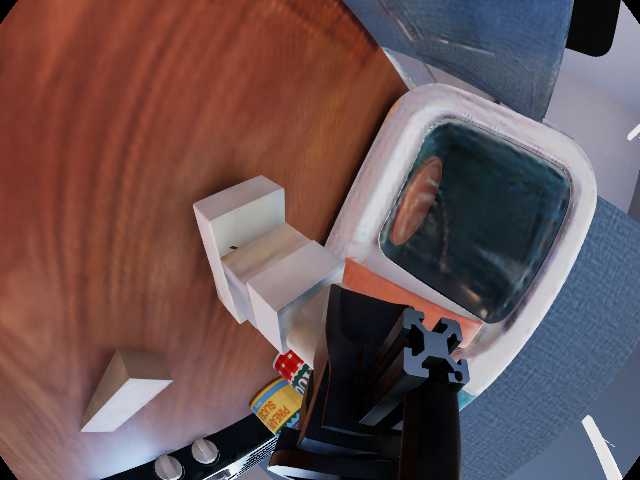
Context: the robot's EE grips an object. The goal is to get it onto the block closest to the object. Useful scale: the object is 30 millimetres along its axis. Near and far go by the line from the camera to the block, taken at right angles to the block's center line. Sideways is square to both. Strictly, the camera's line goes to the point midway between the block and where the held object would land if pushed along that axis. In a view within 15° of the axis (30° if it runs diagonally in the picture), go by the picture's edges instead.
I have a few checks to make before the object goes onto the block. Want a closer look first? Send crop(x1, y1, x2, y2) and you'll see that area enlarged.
crop(210, 180, 400, 370)
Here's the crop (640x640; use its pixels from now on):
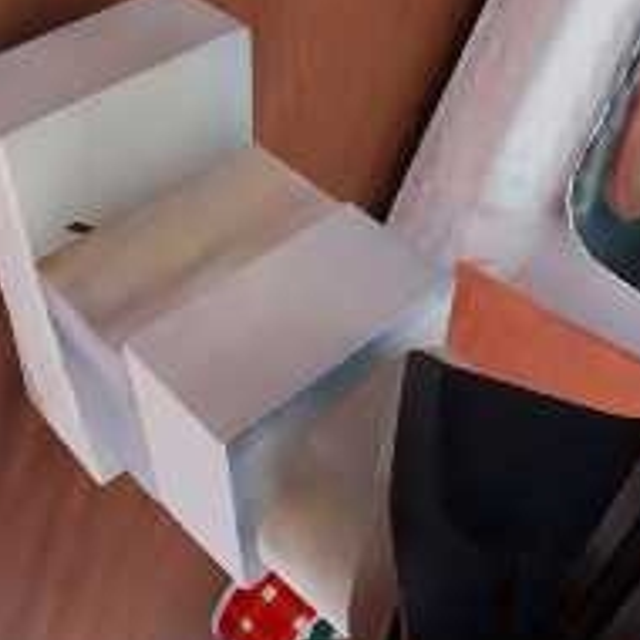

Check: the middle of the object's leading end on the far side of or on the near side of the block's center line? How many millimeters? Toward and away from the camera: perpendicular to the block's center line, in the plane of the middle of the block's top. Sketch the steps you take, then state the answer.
Leading end at [360, 459], block at [346, 447]
Gap along the axis ≈ 1.1 mm
Pushed straight on, it lands at [352, 452]
Its miss has a component of 8.5 px to the far side
Scale that way ≈ 3.43 px/mm
Offset = 8.5 / 3.43 = 2.5 mm
=> 2.5 mm to the far side

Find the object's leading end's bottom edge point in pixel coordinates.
[268, 563]

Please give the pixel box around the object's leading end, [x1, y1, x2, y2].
[256, 343, 452, 564]

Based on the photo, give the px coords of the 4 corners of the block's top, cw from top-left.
[225, 447], [460, 274], [426, 445], [245, 594]

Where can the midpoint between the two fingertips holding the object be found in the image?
[513, 499]

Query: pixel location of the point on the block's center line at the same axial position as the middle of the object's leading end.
[354, 454]
